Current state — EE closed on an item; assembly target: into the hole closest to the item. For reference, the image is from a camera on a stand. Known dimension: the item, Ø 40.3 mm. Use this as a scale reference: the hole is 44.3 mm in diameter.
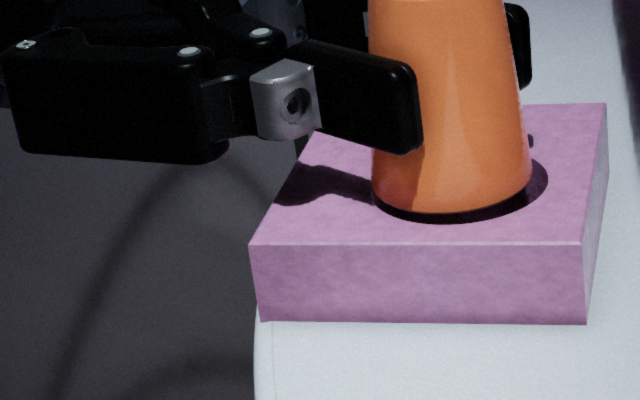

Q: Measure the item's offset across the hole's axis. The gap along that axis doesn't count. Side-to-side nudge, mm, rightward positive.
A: 1.6 mm

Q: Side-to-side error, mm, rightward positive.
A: -1.6 mm

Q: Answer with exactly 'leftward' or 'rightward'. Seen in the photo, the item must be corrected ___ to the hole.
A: rightward

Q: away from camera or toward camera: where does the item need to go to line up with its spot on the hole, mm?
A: toward camera, 1.8 mm

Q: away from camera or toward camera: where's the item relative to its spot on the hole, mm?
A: away from camera, 1.8 mm

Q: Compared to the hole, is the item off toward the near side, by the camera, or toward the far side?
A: Toward the far side, 1.8 mm.
